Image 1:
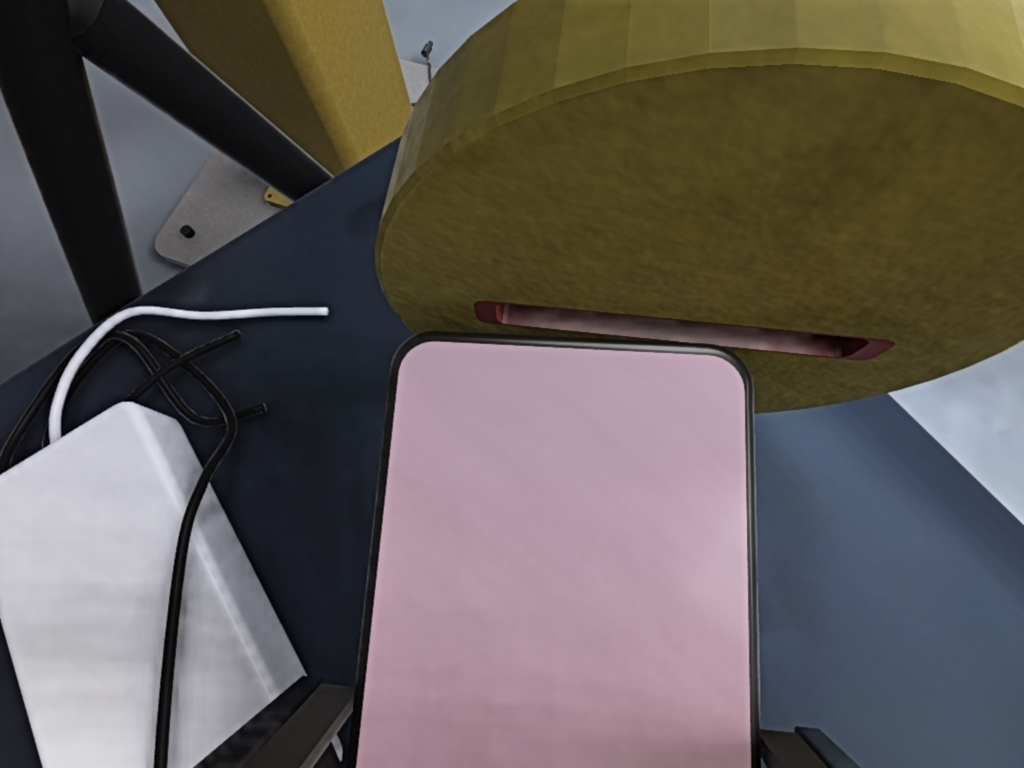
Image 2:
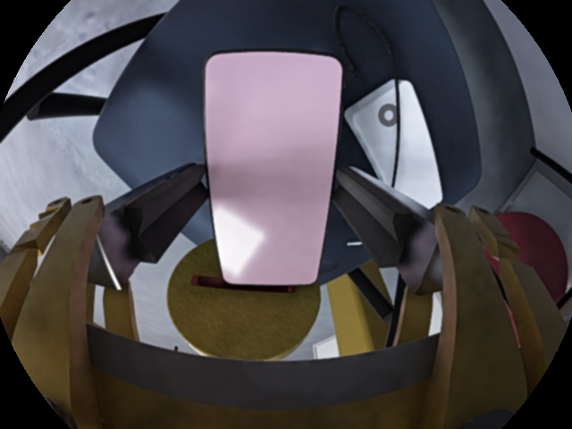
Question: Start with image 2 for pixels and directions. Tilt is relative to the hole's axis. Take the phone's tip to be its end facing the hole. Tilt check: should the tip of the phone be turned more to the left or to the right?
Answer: left
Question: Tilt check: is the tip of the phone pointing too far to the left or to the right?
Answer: right
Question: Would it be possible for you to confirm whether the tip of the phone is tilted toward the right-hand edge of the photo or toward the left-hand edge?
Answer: It is tilted toward the right-hand edge.
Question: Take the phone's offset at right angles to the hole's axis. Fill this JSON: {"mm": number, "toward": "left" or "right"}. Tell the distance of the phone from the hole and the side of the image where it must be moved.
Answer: {"mm": 22, "toward": "left"}
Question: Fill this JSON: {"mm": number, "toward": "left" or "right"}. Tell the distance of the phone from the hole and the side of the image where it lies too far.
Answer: {"mm": 22, "toward": "right"}
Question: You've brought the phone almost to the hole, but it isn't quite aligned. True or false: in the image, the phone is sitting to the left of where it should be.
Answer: False
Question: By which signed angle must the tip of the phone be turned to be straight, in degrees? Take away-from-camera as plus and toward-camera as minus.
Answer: +9°
